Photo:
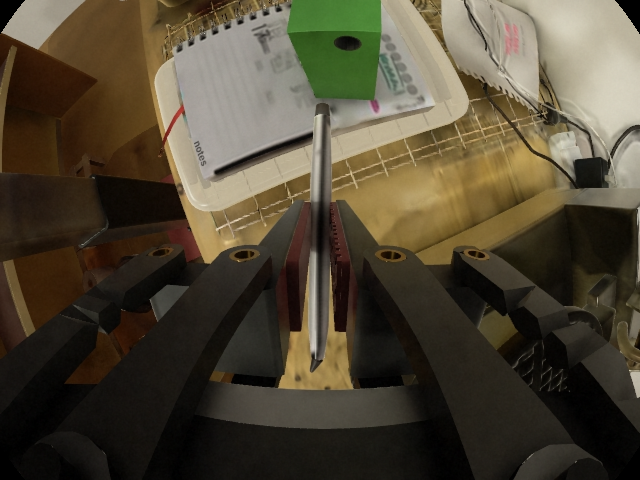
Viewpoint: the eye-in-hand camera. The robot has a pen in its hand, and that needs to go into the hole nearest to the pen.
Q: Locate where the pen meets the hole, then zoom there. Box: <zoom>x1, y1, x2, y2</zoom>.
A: <zoom>220, 0, 430, 210</zoom>
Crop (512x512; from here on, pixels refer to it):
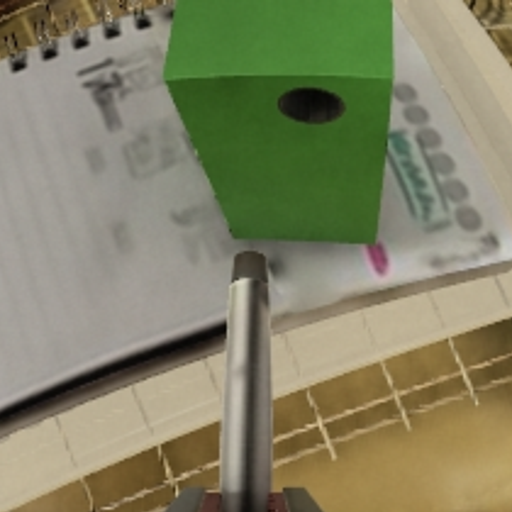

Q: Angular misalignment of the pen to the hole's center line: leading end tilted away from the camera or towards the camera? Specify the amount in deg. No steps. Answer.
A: 4 degrees away

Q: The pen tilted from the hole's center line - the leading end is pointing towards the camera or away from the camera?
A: Away

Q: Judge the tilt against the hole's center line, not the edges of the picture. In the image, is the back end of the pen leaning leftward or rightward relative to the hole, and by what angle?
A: Rightward, 3°

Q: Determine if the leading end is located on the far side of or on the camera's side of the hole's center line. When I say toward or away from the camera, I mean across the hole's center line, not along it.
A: Far side

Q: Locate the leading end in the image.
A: (250, 256)

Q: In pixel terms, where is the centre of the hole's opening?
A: (311, 106)

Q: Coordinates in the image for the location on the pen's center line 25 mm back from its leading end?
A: (248, 363)

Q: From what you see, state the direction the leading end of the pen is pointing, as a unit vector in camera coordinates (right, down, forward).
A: [0.02, -1.00, -0.06]

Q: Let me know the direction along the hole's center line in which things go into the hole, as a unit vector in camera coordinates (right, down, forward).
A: [0.08, -0.99, -0.12]

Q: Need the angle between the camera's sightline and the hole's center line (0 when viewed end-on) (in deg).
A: 54

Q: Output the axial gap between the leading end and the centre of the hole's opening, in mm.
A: 35.2

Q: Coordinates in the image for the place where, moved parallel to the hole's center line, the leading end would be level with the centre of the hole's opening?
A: (261, 125)

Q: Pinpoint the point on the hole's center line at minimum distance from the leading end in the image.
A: (303, 242)
